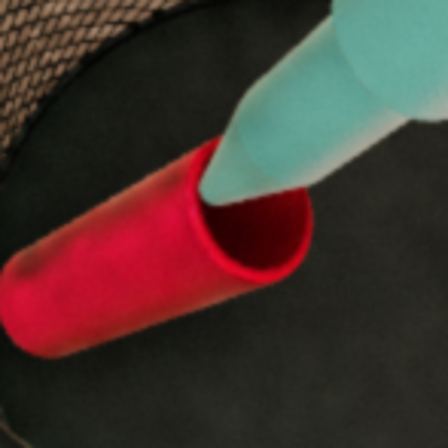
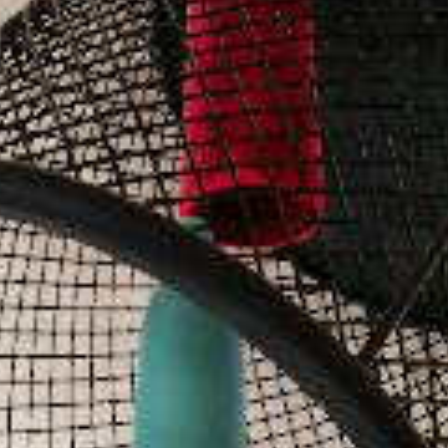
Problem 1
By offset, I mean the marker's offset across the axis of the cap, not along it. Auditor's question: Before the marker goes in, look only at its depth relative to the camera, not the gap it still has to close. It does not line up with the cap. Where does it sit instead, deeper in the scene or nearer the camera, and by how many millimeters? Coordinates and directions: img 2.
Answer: Nearer the camera, 4.7 mm
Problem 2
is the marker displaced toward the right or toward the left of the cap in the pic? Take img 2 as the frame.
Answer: toward the left
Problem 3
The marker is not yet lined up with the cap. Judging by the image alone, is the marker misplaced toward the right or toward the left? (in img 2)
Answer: Toward the left
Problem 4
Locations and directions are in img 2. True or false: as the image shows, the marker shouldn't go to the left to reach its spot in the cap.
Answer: True
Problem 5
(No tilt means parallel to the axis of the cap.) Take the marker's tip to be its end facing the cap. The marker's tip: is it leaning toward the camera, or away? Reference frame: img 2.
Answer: away
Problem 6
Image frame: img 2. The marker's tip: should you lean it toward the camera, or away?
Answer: toward
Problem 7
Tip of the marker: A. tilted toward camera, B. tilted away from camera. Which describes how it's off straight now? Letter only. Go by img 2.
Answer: B
